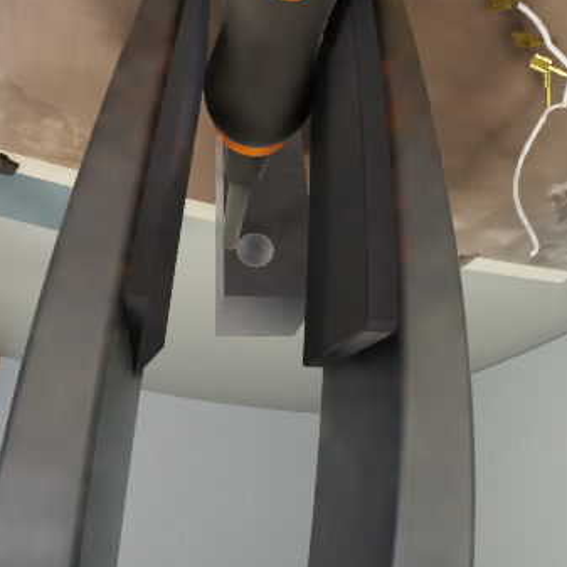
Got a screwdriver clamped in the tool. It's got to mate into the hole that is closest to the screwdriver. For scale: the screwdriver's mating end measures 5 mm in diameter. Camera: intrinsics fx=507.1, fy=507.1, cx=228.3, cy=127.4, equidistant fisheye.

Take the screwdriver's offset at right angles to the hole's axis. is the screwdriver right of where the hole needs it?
no

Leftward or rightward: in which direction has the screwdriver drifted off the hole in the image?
Leftward

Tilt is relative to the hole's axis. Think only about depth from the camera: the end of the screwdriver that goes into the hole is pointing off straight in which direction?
Away from the camera

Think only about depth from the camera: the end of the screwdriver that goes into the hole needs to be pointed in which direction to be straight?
Toward the camera
